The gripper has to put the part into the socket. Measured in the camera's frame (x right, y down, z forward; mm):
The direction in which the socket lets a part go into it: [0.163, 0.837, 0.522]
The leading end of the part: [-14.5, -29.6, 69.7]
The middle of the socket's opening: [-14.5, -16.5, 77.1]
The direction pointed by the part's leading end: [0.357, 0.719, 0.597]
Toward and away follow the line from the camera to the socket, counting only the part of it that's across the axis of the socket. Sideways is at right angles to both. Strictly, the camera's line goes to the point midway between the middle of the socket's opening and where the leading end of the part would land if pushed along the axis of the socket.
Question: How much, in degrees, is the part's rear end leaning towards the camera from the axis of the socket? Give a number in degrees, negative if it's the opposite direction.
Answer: 5

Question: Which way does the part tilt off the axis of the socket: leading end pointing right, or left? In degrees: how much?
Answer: Right, 13°

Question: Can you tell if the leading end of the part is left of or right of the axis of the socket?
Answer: Right

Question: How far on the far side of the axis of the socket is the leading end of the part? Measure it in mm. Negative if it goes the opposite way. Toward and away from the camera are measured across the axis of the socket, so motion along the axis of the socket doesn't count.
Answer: 0.0
